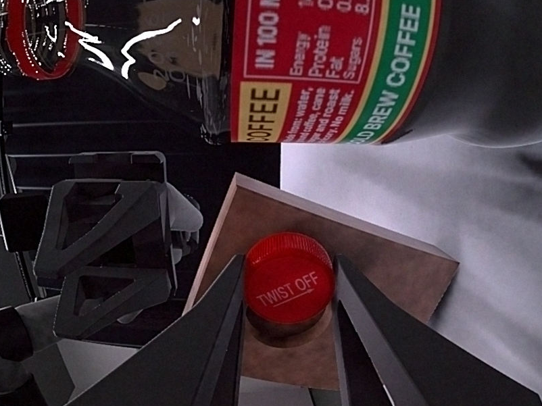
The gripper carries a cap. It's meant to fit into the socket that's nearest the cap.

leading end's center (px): (287, 270)
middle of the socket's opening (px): (289, 316)
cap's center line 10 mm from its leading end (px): (288, 286)
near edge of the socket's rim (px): (278, 281)
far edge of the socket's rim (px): (300, 345)
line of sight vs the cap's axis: 32 degrees
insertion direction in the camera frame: [-0.17, -0.14, 0.98]
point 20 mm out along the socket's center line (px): (299, 349)
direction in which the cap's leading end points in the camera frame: [-0.04, -0.21, 0.98]
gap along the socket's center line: 4.7 mm
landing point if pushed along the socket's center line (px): (285, 264)
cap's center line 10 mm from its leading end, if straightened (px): (292, 285)

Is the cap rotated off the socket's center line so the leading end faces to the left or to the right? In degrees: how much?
right, 8 degrees

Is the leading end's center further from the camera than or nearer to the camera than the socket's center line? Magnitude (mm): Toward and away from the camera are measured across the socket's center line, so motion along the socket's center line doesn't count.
nearer, 22.9 mm

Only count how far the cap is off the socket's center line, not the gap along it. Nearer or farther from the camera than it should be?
nearer

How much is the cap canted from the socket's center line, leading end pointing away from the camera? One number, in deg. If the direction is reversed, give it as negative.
-2
